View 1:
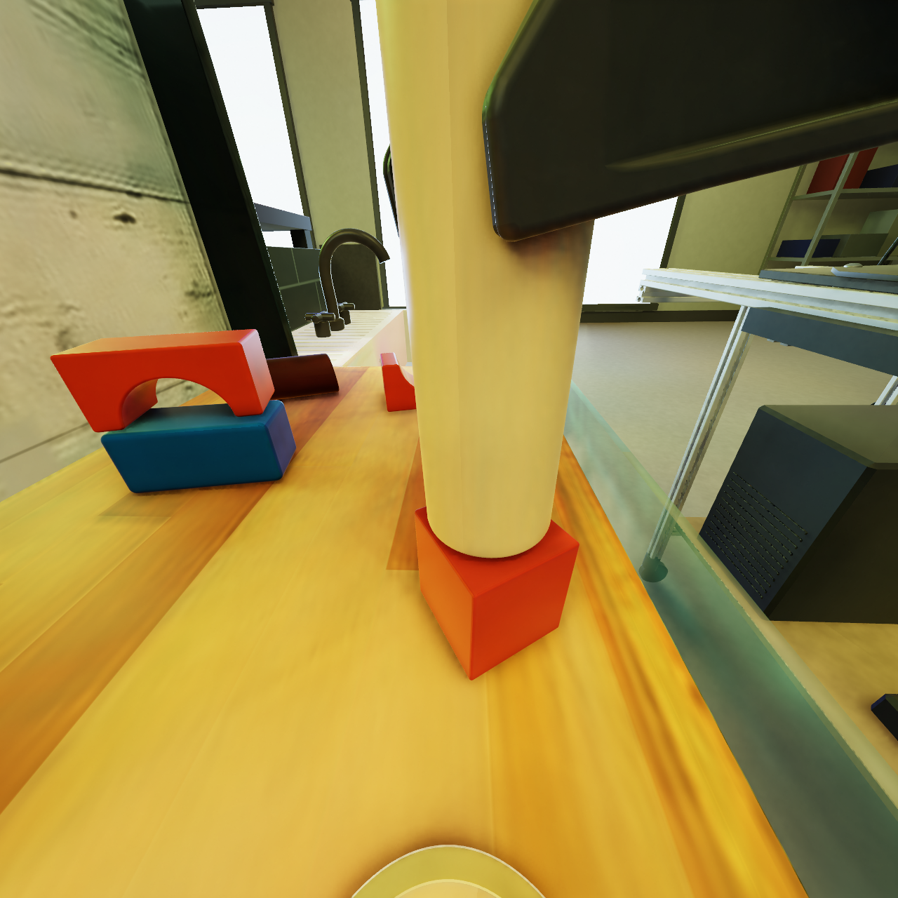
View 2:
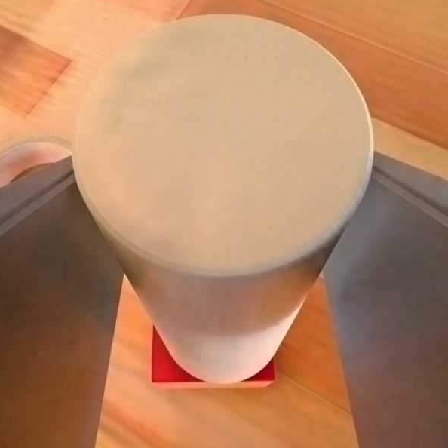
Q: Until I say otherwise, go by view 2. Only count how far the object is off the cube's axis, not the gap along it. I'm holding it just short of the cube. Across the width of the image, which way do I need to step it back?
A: To the left.

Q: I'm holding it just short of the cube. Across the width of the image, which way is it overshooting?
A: To the right.

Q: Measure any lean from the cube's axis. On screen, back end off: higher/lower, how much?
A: Higher, 2°
